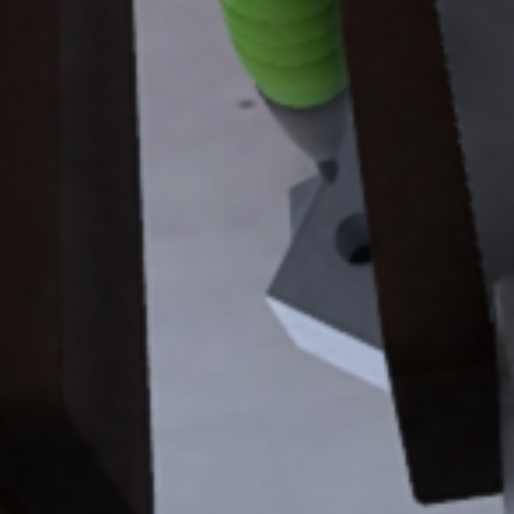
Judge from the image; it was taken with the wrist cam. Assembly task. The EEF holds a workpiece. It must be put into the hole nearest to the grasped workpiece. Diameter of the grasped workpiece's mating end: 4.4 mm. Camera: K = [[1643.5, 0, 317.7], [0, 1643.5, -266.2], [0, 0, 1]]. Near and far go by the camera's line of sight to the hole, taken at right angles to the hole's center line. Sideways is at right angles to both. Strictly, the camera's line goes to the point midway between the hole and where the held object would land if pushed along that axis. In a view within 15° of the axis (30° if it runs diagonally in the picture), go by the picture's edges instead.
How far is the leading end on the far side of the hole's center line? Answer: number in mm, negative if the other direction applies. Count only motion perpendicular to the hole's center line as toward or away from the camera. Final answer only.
-2.5

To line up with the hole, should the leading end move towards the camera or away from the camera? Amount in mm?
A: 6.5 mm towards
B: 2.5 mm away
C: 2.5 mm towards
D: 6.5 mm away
B

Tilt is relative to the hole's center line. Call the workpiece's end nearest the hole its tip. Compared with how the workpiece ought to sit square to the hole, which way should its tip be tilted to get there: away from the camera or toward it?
Away from the camera
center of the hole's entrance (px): [359, 239]
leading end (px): [331, 183]
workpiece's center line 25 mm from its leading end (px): [302, 43]
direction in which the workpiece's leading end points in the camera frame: [0.09, 0.62, 0.78]
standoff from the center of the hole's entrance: 25.4 mm
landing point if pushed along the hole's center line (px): [366, 263]
